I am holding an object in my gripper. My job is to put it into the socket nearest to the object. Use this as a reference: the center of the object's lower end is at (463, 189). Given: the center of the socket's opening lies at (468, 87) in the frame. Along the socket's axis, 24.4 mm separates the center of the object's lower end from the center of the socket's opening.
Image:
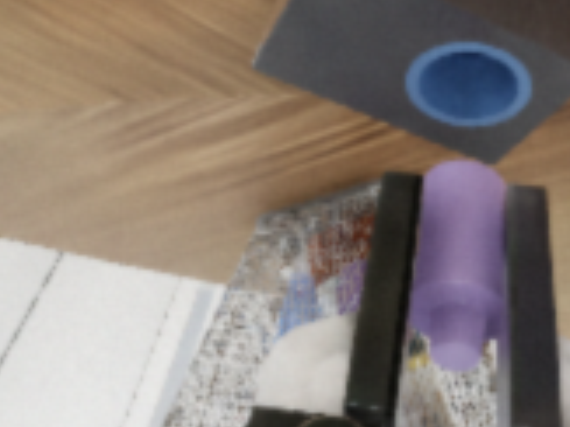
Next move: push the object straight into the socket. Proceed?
Not yet. Tilt the object's rear end 9.2° away from the camera, pivoting on its leading end. Shift the object 2.0 mm towards the camera. Then slide it straight in.
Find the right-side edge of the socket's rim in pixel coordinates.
(518, 89)
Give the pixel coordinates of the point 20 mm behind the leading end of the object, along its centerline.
(458, 281)
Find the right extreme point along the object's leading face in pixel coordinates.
(507, 192)
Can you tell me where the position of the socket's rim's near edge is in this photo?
(469, 51)
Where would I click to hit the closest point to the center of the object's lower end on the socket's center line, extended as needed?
(463, 183)
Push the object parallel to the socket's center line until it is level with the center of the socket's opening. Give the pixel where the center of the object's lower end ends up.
(468, 93)
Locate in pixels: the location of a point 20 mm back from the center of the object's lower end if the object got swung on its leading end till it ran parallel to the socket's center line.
(459, 292)
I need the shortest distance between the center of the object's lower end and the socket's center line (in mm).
2.0
